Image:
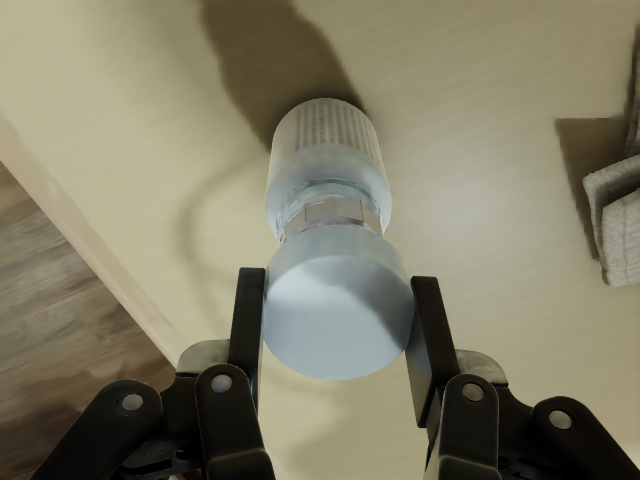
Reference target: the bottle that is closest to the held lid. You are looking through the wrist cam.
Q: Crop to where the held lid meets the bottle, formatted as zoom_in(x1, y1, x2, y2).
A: zoom_in(190, 130, 450, 390)
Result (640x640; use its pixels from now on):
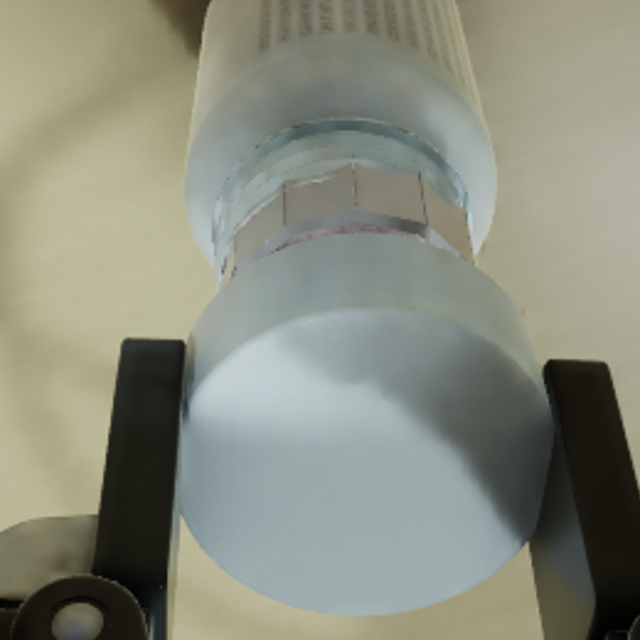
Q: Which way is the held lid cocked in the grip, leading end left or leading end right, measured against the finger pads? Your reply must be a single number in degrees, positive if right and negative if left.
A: 0
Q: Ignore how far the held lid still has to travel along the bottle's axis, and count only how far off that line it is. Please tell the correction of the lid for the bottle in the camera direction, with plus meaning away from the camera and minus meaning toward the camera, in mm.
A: +8.9 mm
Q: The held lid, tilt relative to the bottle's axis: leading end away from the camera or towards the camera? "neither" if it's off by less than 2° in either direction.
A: away
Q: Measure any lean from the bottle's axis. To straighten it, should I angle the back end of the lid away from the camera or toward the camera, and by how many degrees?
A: Away from the camera, 3 degrees
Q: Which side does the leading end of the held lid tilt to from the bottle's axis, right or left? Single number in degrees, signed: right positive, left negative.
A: 0
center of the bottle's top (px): (353, 325)
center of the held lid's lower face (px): (359, 389)
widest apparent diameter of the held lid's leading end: 360 px
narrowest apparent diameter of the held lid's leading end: 296 px
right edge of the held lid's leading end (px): (539, 377)
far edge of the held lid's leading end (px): (368, 528)
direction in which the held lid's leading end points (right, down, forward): [-0.02, -0.50, 0.86]
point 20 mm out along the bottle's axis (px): (359, 414)
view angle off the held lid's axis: 35°
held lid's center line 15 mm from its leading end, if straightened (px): (364, 470)
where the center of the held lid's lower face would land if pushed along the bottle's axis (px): (351, 272)
